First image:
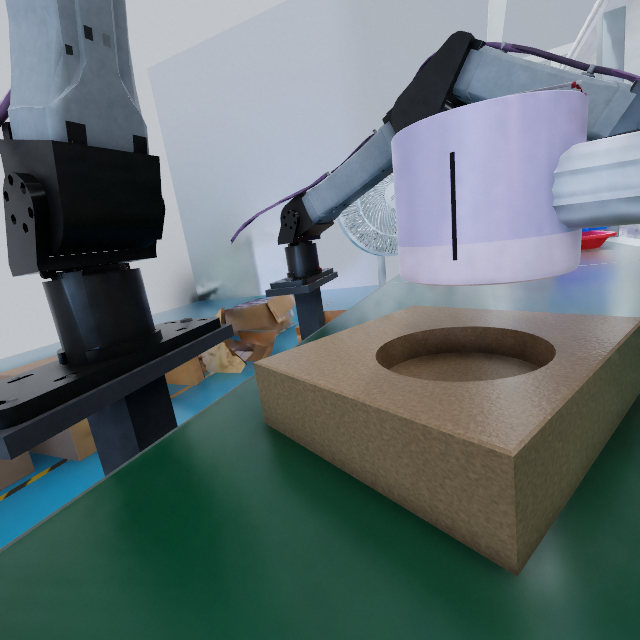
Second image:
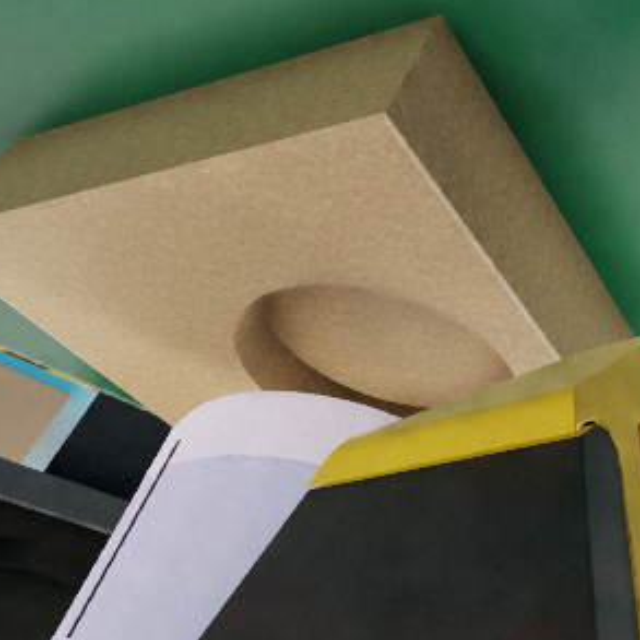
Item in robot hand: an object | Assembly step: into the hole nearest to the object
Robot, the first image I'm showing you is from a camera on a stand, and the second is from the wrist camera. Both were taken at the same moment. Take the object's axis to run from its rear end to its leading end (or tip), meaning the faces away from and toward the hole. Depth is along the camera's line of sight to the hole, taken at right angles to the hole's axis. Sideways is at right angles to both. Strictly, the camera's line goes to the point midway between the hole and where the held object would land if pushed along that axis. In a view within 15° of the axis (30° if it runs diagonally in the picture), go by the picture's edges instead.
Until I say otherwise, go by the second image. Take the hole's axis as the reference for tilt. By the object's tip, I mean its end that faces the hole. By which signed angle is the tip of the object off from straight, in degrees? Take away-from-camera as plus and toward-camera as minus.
+2°

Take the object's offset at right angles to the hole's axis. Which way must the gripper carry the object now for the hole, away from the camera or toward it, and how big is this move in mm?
Away from the camera, 11.2 mm.

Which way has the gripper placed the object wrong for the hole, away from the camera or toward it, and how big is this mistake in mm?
Toward the camera, 11.2 mm.
